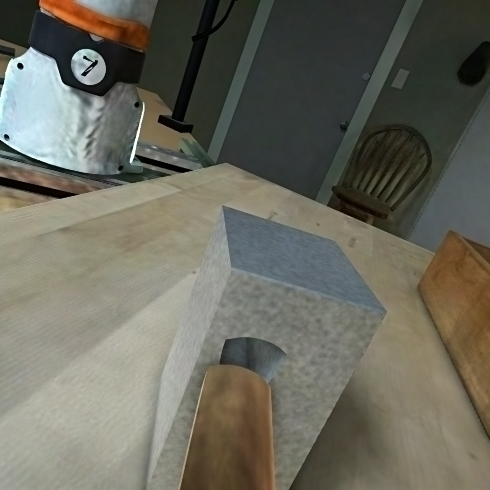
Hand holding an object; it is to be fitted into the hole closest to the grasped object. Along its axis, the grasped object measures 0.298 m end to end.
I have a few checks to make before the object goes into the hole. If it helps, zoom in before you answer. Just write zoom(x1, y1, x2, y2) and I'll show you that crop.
zoom(120, 240, 330, 450)
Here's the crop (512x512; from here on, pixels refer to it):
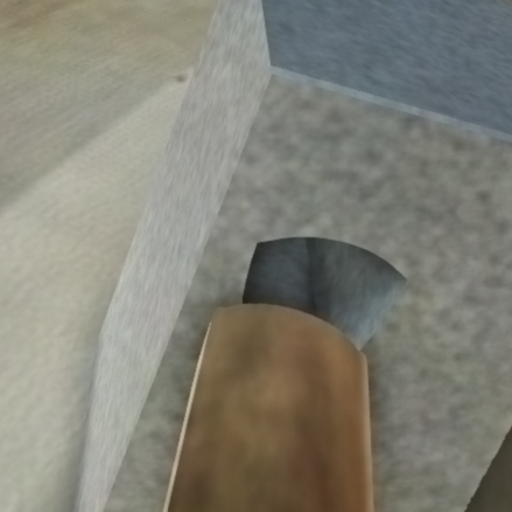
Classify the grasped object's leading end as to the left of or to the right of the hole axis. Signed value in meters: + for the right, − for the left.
-0.0043
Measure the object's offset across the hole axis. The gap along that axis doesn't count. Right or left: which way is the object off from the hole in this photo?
It's off to the left.
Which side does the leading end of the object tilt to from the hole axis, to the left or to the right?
right
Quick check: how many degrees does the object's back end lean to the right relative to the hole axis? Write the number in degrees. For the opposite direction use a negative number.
-8
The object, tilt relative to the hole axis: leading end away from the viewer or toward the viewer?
away
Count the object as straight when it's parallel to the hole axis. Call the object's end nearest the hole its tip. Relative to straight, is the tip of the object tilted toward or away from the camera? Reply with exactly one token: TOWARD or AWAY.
AWAY
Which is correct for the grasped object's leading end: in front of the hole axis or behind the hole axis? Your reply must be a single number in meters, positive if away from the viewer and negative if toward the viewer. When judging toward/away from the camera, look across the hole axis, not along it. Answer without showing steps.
-0.0038
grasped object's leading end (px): [271, 371]
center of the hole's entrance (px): [314, 306]
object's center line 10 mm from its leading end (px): [260, 469]
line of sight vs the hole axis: 39°
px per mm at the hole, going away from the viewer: 8.8
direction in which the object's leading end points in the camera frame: [0.05, -0.37, 0.93]
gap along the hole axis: 0.0118 m
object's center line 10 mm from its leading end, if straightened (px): [280, 471]
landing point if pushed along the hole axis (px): [263, 279]
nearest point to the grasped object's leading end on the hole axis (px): [328, 400]
